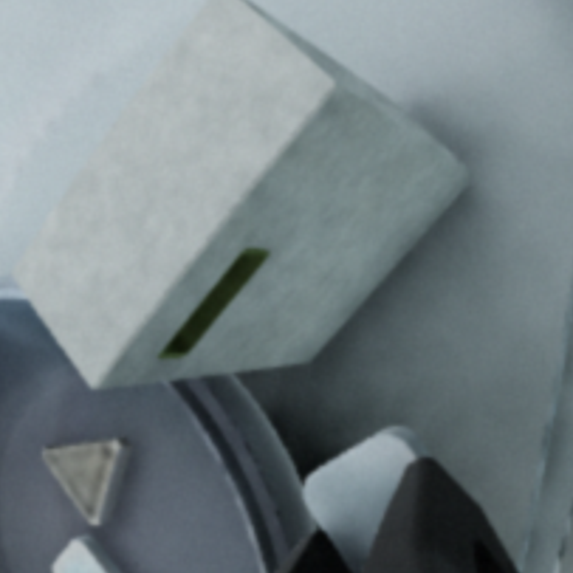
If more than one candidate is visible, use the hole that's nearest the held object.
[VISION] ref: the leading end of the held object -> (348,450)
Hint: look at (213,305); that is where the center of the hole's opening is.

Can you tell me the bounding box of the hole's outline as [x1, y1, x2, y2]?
[160, 253, 267, 354]
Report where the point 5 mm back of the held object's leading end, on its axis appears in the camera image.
(366,479)
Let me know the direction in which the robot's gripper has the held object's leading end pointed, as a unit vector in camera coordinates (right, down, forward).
[-0.53, -0.83, 0.16]
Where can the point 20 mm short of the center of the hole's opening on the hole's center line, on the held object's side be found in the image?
(297,400)
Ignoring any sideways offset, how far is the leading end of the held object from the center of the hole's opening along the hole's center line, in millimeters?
29.9 mm
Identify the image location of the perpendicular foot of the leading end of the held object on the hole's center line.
(342,450)
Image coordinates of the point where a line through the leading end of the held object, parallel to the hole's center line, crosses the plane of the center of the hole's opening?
(224,311)
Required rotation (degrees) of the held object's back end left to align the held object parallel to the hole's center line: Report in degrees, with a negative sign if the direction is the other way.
-10.5
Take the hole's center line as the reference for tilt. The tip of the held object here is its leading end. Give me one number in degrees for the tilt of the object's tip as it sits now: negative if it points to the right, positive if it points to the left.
-10.5°
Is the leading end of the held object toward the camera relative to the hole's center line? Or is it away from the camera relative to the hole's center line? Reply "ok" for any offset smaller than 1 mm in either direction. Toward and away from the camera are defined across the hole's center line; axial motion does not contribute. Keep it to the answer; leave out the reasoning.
Away
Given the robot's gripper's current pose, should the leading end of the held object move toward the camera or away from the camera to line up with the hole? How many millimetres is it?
4.7 mm toward
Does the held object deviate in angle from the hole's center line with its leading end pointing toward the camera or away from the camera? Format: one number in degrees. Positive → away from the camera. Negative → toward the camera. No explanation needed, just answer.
-10.7
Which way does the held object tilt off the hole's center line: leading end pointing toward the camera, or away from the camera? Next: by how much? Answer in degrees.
10.7° toward
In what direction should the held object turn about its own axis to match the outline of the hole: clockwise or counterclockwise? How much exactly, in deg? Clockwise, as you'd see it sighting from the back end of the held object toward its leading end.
1.0° clockwise
